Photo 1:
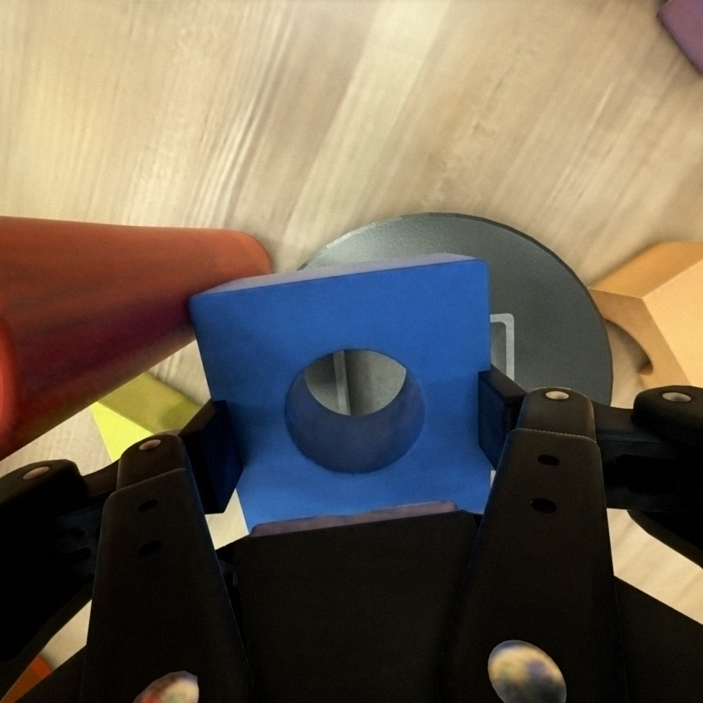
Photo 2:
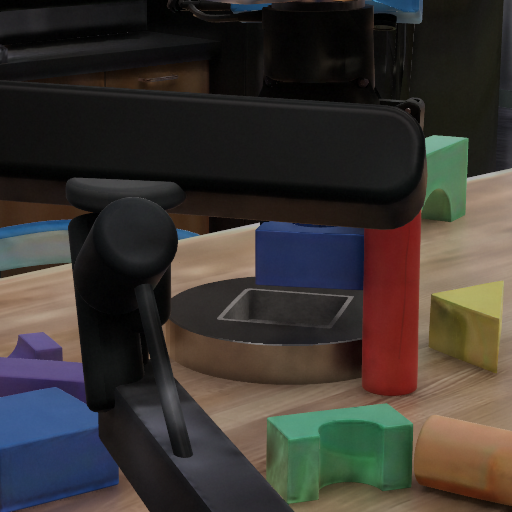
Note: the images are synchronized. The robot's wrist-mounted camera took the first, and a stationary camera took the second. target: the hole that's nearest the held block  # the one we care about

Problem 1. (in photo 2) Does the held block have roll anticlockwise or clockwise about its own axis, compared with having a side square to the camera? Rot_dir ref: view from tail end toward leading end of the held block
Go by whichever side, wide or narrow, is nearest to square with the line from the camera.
Clockwise
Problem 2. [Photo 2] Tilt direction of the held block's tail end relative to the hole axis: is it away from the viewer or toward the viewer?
Away
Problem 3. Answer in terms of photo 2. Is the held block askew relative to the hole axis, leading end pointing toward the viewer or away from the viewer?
Toward
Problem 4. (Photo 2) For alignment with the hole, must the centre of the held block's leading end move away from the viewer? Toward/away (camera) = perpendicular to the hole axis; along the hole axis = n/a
Yes
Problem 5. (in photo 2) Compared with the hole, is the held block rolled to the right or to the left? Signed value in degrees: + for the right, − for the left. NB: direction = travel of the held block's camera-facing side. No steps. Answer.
+1
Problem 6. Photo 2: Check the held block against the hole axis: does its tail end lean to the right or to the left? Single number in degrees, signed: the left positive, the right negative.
+1
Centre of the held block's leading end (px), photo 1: x=353, y=368
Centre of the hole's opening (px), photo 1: x=425, y=406
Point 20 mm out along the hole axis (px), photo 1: x=433, y=424
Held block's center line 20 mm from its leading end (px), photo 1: x=353, y=389
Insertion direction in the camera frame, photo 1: [0.02, -0.26, 0.96]
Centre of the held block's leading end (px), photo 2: x=319, y=275
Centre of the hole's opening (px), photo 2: x=286, y=307
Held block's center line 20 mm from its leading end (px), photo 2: x=319, y=247
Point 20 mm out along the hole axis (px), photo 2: x=286, y=280
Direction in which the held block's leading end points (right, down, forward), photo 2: [0.00, 0.98, 0.21]
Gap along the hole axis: 35 mm
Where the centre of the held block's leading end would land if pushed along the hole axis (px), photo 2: x=318, y=324
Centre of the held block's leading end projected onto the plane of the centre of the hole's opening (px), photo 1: x=354, y=344
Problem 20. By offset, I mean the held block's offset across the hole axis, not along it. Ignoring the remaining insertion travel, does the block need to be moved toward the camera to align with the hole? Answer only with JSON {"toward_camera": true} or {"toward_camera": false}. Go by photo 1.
{"toward_camera": false}
